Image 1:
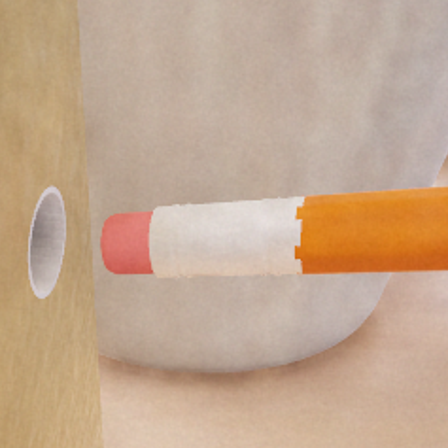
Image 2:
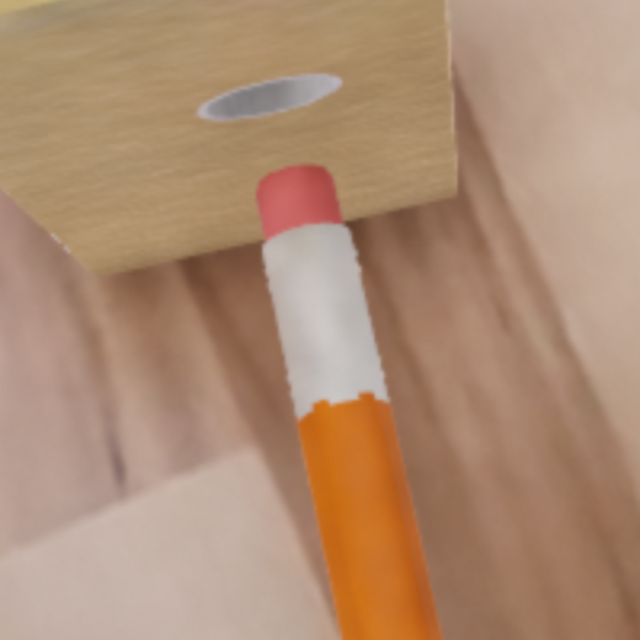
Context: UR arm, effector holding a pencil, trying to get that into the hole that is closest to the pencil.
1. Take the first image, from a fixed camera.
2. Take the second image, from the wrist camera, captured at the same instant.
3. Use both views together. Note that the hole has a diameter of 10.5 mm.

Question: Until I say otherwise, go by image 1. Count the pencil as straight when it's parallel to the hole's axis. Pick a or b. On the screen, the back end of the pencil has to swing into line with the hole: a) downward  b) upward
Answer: a

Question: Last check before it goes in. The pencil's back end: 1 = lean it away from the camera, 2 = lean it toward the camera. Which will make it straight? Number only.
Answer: 1

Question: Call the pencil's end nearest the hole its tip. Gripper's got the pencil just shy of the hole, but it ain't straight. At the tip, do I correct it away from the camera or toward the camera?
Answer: Toward

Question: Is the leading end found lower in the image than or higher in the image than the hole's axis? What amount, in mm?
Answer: Higher, 1 mm
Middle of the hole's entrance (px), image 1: [48, 243]
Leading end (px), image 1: [107, 244]
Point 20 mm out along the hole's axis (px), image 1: [238, 264]
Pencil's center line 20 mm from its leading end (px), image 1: [310, 235]
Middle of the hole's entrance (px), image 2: [269, 97]
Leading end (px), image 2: [292, 175]
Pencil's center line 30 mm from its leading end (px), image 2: [373, 551]
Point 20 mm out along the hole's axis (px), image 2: [325, 346]
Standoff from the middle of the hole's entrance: 7 mm
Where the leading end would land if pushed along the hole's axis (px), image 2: [274, 95]
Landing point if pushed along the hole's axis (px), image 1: [48, 238]

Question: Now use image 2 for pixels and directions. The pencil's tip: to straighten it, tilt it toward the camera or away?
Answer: Toward, by 10°.

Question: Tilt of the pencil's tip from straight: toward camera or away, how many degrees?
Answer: Away, 10°

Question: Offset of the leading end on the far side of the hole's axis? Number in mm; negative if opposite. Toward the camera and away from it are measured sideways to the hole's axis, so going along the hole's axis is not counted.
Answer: 0
